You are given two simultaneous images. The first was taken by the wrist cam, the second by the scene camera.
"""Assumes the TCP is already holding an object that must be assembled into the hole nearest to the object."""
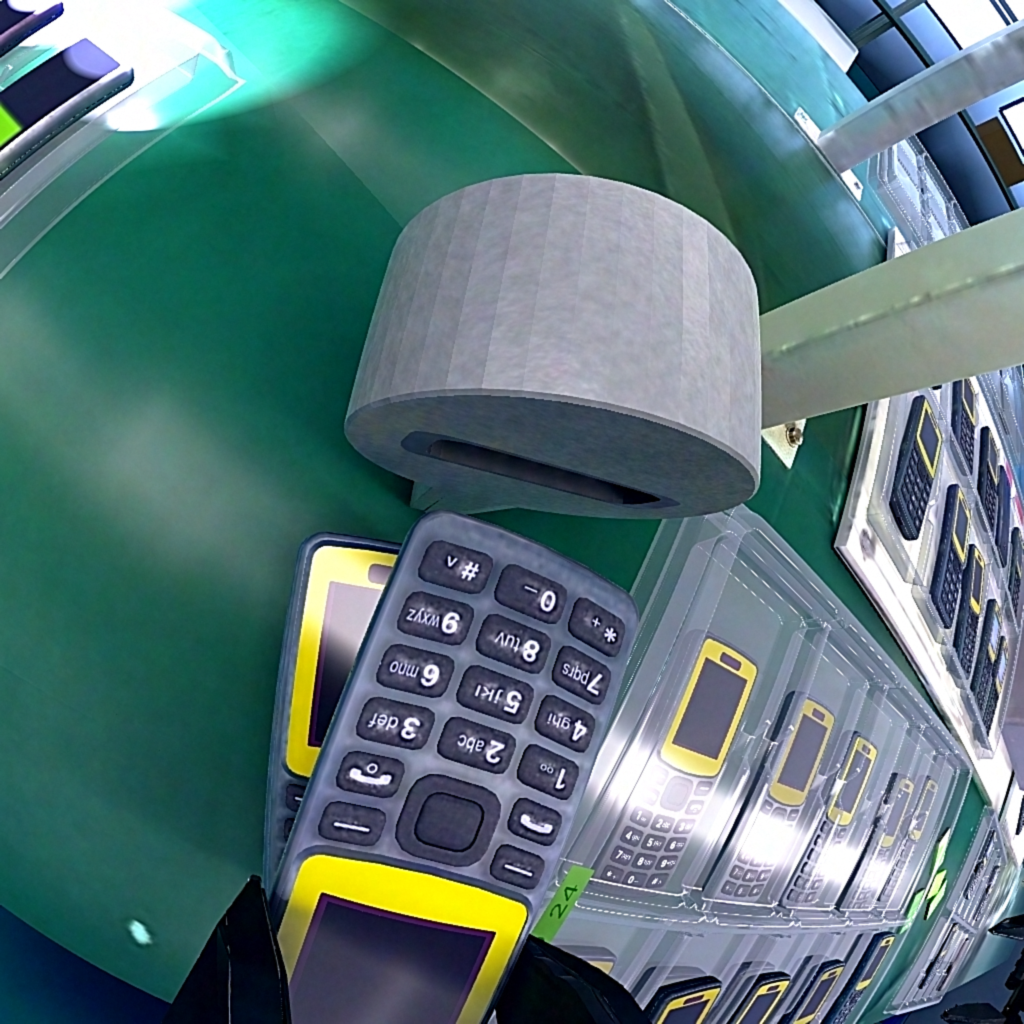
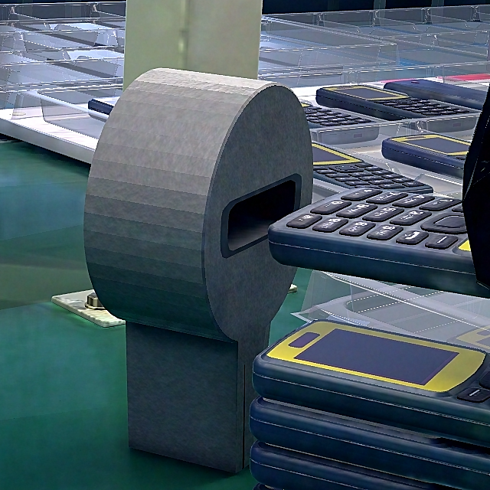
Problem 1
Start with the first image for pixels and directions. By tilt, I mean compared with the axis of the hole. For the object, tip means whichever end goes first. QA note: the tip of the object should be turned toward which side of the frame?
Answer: Left
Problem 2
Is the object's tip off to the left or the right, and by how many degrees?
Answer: The right, 11°
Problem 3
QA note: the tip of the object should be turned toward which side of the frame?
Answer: Left
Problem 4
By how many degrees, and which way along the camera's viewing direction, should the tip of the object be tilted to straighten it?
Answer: 11° toward the camera
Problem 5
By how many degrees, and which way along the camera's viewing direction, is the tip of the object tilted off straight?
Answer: 11° away from the camera
